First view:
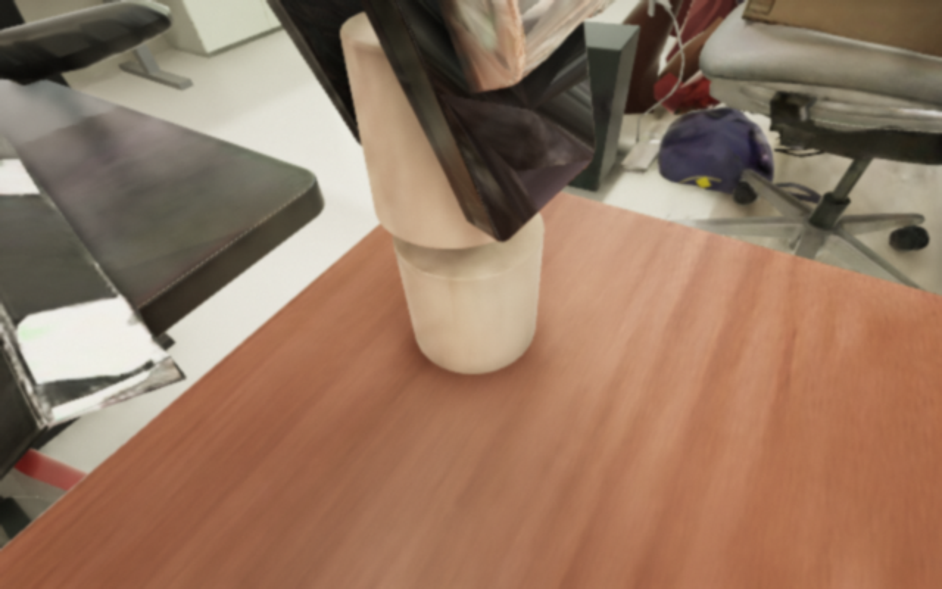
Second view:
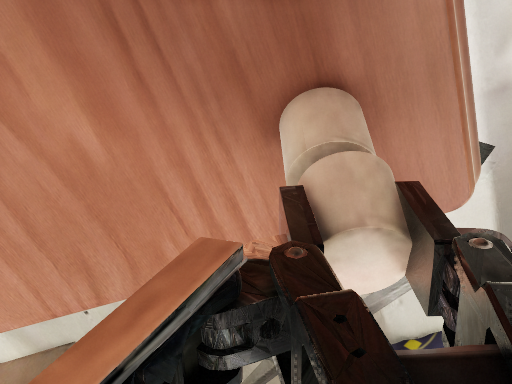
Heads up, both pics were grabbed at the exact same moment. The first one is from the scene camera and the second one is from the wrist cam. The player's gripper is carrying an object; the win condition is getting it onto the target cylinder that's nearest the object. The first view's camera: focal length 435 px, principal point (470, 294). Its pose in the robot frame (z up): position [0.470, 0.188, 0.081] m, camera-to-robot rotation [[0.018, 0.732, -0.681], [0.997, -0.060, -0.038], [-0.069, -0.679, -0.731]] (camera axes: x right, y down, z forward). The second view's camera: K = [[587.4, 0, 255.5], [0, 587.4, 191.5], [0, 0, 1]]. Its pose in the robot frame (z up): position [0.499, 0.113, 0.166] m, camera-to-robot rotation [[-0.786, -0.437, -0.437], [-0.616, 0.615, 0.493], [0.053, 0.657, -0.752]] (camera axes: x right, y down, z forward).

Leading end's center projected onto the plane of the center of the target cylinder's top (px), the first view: (455, 220)
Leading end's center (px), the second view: (344, 186)
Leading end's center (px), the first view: (453, 201)
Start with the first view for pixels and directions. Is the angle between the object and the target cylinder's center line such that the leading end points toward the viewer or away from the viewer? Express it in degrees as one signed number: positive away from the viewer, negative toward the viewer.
-2
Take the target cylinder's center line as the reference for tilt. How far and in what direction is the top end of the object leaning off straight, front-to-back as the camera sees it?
2° away from the camera
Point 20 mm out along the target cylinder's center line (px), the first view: (457, 123)
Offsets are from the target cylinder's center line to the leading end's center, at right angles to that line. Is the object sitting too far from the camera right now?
Yes
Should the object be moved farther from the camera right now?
No
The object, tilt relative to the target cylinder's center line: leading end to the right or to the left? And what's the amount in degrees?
3 deg left
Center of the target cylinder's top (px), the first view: (467, 225)
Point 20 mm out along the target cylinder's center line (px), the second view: (344, 225)
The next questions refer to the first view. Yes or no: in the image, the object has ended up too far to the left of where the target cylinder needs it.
Yes
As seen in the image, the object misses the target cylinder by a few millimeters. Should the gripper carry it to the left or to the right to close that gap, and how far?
To the right, 2 mm
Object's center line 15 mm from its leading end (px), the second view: (353, 223)
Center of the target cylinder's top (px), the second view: (333, 179)
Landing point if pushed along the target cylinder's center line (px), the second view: (342, 177)
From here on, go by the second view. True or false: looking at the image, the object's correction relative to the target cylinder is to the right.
False
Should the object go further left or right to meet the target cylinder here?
left
